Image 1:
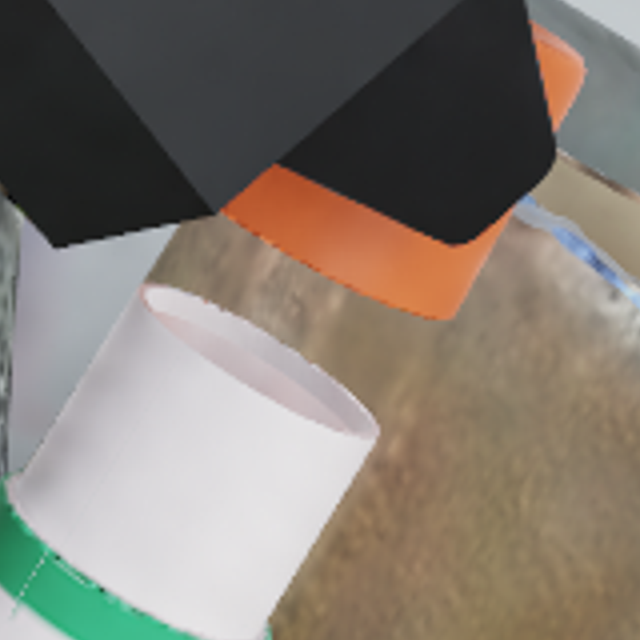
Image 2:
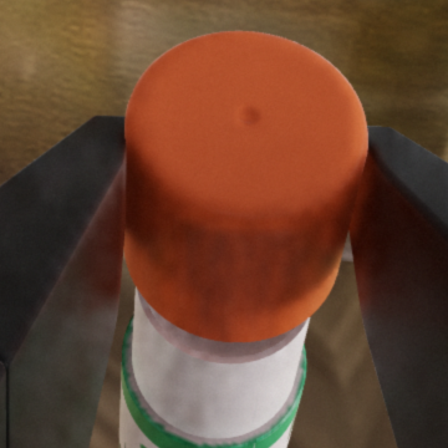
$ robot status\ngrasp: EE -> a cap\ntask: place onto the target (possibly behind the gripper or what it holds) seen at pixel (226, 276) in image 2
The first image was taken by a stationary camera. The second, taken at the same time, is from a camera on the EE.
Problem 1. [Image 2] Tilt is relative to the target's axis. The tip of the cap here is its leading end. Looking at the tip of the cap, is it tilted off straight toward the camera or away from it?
Away
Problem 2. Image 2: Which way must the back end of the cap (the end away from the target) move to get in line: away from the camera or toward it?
Away from the camera
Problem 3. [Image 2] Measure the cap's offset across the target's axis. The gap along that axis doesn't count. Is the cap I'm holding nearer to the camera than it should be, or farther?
It's nearer than it should be.
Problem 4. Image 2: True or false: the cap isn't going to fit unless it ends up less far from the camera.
False
